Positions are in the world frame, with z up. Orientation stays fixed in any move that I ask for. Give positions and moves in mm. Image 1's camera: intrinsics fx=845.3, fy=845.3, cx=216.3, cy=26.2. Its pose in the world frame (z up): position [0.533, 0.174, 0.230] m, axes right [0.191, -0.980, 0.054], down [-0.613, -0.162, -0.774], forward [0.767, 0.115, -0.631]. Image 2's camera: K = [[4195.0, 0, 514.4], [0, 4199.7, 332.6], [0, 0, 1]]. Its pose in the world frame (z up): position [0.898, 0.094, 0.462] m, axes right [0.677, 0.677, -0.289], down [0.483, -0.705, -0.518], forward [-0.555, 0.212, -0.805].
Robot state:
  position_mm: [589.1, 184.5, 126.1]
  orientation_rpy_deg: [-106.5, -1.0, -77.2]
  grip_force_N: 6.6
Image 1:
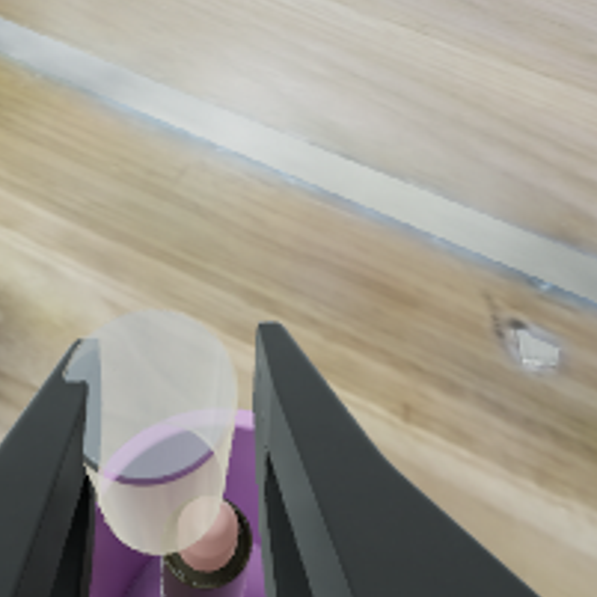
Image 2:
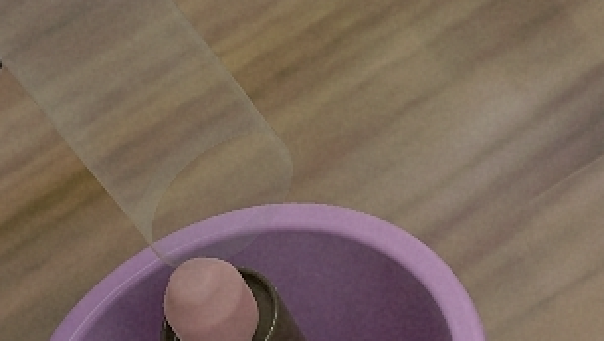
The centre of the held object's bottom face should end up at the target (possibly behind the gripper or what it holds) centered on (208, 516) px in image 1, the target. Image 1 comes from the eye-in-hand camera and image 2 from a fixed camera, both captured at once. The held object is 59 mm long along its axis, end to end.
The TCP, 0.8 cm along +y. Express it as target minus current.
[0.0, 8.0, 0.0]
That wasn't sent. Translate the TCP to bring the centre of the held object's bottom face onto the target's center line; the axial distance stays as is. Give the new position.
[588.8, 176.2, 126.1]
